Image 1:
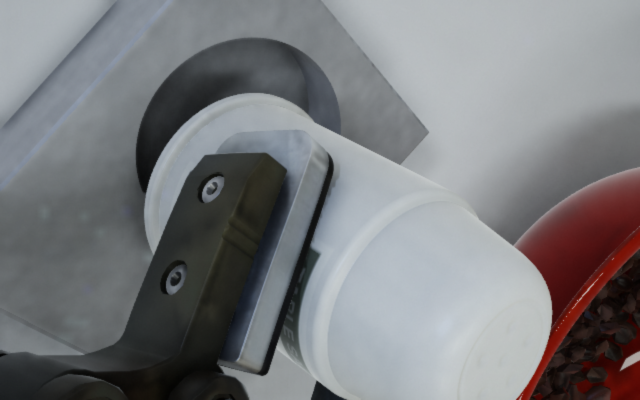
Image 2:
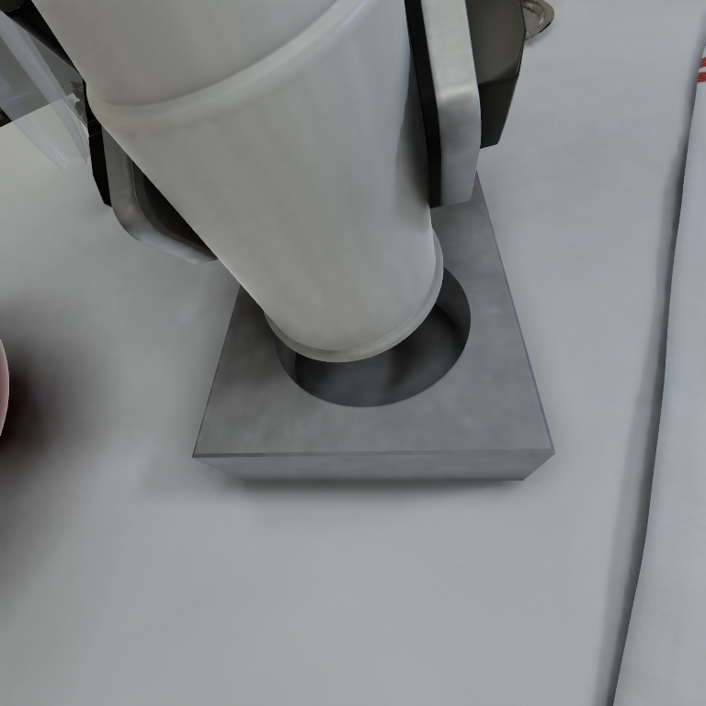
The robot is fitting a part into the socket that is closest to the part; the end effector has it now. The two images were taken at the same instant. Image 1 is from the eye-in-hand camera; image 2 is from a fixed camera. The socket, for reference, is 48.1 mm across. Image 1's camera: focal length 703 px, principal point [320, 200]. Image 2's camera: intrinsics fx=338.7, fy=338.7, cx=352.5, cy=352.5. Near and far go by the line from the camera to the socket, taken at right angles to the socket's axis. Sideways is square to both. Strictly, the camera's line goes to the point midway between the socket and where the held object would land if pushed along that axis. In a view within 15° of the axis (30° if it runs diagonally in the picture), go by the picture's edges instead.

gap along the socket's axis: 5.2 mm
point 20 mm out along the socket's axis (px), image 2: [354, 253]
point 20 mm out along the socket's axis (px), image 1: [283, 182]
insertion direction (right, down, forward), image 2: [0.17, 0.52, 0.83]
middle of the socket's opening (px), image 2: [368, 315]
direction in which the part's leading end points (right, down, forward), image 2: [0.27, 0.38, 0.89]
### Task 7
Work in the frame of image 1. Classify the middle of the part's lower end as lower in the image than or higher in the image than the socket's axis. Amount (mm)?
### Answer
lower, 8.1 mm
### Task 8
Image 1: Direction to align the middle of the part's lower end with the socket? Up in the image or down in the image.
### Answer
up
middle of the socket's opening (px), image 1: [245, 147]
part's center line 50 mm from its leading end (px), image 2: [230, 32]
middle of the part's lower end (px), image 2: [348, 277]
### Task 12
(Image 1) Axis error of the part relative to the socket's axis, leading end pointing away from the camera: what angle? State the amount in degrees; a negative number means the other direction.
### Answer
-5
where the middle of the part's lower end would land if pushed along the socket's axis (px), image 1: [232, 185]
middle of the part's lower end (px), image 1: [240, 195]
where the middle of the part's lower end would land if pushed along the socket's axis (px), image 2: [352, 291]
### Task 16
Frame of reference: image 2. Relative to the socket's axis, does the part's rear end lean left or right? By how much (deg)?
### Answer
left, 7°
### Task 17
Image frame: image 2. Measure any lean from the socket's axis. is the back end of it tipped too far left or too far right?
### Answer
left
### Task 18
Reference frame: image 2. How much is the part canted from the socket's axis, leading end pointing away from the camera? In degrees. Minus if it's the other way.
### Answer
7
